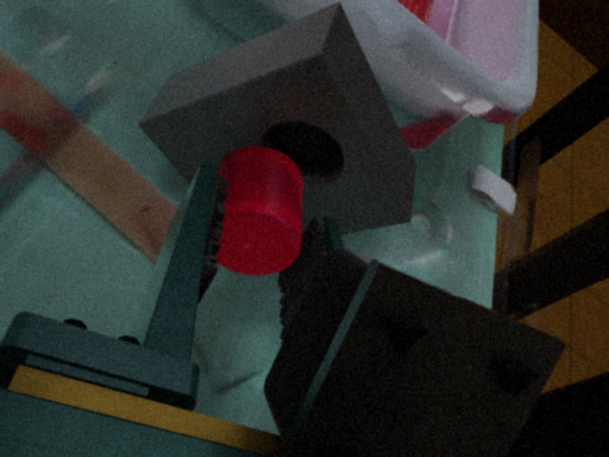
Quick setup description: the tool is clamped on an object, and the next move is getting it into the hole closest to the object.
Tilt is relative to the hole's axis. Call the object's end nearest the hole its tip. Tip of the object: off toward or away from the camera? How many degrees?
Away, 5°
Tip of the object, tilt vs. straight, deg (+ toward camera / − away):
-5°
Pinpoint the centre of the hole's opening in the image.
(300, 157)
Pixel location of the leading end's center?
(259, 180)
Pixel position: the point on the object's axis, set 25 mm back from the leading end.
(250, 236)
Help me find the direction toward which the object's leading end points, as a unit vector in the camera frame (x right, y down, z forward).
[0.05, -0.73, 0.68]
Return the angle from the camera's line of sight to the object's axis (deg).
42°
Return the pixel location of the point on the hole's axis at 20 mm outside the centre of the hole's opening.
(286, 197)
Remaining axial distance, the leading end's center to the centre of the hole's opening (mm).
16 mm
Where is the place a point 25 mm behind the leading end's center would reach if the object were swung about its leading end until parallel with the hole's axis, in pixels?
(236, 237)
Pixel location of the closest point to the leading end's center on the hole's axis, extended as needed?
(289, 188)
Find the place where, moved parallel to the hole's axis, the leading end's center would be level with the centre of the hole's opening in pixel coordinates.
(271, 149)
